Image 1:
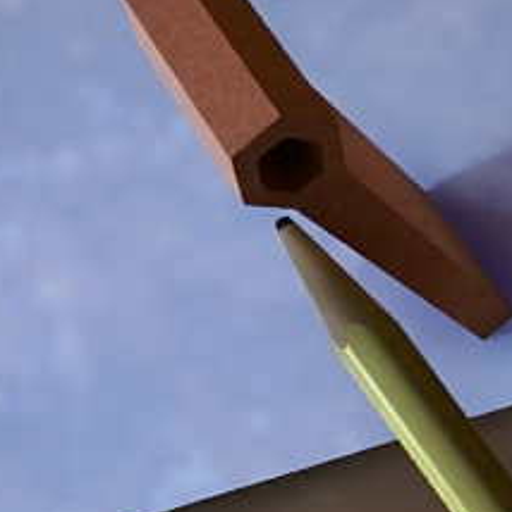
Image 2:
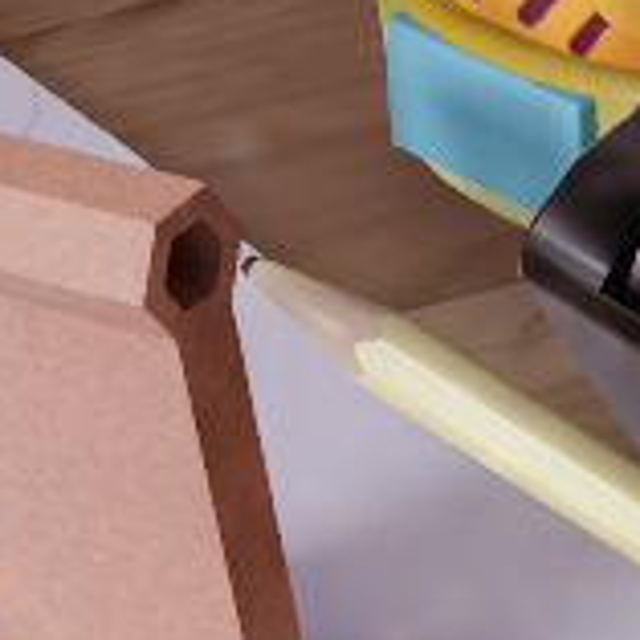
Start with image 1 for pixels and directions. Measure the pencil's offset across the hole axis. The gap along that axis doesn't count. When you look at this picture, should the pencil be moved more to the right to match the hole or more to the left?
right

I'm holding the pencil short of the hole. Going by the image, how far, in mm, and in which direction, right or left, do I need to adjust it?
4.4 mm, right

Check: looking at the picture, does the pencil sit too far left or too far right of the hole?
Too far left

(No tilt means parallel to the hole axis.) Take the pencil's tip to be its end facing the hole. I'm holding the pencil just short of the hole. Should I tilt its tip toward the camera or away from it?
Away from the camera.

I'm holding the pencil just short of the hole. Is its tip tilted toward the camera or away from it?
Toward the camera.

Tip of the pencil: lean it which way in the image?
Right

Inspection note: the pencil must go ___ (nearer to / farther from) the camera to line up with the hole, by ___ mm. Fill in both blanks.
Farther from, 3.5 mm

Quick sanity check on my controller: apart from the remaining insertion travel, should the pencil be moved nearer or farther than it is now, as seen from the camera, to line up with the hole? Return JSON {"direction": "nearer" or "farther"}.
{"direction": "farther"}

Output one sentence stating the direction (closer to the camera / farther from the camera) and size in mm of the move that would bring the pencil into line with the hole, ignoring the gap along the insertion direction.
Move it 3.5 mm farther from the camera.
